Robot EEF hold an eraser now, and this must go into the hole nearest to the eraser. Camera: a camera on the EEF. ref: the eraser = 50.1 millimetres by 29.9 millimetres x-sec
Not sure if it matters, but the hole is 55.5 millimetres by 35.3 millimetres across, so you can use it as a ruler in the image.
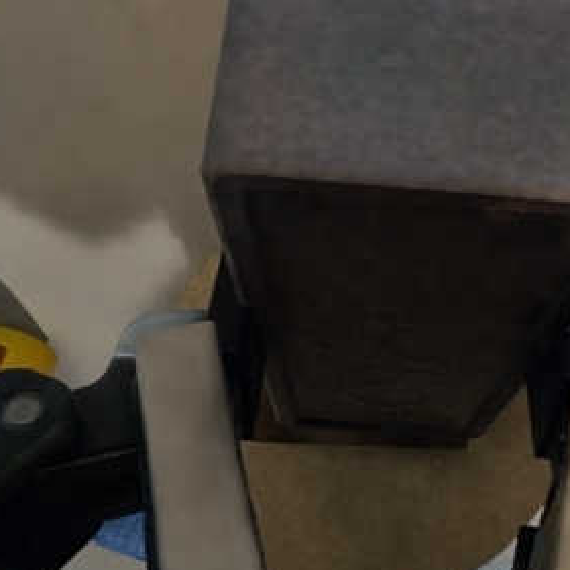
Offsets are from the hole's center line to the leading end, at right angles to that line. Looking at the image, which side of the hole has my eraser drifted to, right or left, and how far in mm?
Right, 6.6 mm
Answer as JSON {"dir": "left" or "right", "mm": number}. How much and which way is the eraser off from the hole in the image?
{"dir": "right", "mm": 6.6}
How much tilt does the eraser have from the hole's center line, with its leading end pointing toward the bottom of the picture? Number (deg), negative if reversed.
4
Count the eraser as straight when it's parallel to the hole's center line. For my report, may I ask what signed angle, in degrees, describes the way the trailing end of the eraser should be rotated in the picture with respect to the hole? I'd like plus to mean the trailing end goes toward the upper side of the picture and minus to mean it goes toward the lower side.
-4°
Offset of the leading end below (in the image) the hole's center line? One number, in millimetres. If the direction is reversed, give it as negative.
1.2
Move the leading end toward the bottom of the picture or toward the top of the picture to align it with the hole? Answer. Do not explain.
Up
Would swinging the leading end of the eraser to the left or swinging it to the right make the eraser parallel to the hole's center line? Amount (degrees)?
Right, 10°
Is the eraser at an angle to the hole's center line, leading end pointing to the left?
Yes
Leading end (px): [384, 375]
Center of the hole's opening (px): [361, 375]
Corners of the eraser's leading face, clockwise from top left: [295, 312], [478, 326], [475, 440], [283, 428]
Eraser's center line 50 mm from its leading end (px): [397, 305]
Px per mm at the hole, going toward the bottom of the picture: 3.9
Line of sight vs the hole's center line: 15°
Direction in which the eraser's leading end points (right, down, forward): [-0.09, 0.36, 0.93]
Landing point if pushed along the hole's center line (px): [386, 379]
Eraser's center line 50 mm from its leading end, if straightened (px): [350, 322]
